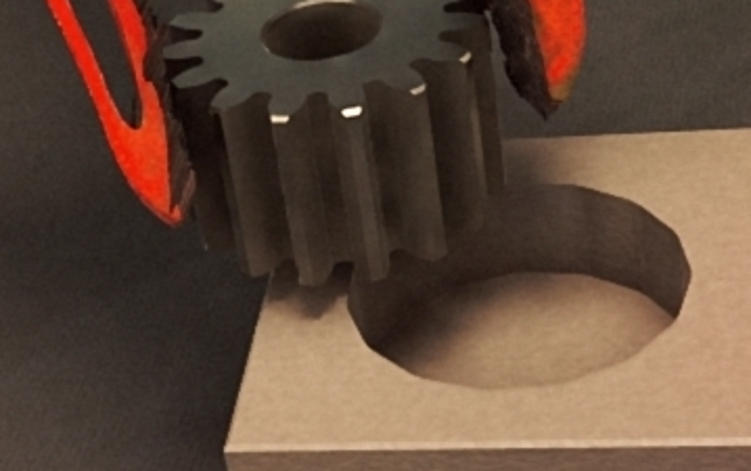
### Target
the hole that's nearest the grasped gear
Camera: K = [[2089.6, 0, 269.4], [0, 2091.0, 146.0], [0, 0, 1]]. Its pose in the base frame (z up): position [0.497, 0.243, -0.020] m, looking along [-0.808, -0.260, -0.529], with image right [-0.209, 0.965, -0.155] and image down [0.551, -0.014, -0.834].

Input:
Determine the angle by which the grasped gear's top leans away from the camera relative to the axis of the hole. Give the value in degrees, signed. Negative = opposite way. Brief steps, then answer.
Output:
If it were straight, the grasped gear would be seen about 56° from end-on
It's seen about 56° from end-on
Its top leans 56 - 56 = 0°
Answer: 0

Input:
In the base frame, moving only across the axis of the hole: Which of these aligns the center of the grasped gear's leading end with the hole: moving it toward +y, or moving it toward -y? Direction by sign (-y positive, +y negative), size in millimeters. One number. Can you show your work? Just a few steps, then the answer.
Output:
Move to the right ≈ 20.4 mm, along [-0.23, 0.97, 0.00]
Move further from the camera ≈ -16.0 mm, along [-0.97, -0.23, 0.00]
y: 20.4 × 0.97 + -16.0 × -0.23 = 23.5 mm
Answer: -23.5

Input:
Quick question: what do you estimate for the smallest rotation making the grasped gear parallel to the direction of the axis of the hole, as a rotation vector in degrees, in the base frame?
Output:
[0, 0, 0]

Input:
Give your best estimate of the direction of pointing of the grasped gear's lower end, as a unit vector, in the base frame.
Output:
[0.00, -0.01, -1.00]

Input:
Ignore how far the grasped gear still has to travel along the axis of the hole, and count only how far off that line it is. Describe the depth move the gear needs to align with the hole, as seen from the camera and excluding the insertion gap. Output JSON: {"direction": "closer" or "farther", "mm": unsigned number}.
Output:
{"direction": "closer", "mm": 16.0}

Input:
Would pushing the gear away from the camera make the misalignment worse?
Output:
Yes

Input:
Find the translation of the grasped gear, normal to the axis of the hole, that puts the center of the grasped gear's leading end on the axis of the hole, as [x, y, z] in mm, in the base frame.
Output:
[11.0, 23.5, 0.0]

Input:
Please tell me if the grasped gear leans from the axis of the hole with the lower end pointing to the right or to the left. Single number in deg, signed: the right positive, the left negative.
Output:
0
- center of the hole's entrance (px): (516, 279)
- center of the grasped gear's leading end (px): (347, 191)
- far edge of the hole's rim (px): (498, 185)
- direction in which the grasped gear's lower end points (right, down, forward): [0.15, 0.83, 0.53]
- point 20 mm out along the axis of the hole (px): (501, 149)
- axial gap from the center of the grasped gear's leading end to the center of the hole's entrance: 6.3 mm
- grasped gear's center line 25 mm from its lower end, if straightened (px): (320, 30)
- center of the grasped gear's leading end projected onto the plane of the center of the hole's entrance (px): (353, 230)
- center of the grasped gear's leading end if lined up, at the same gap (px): (512, 239)
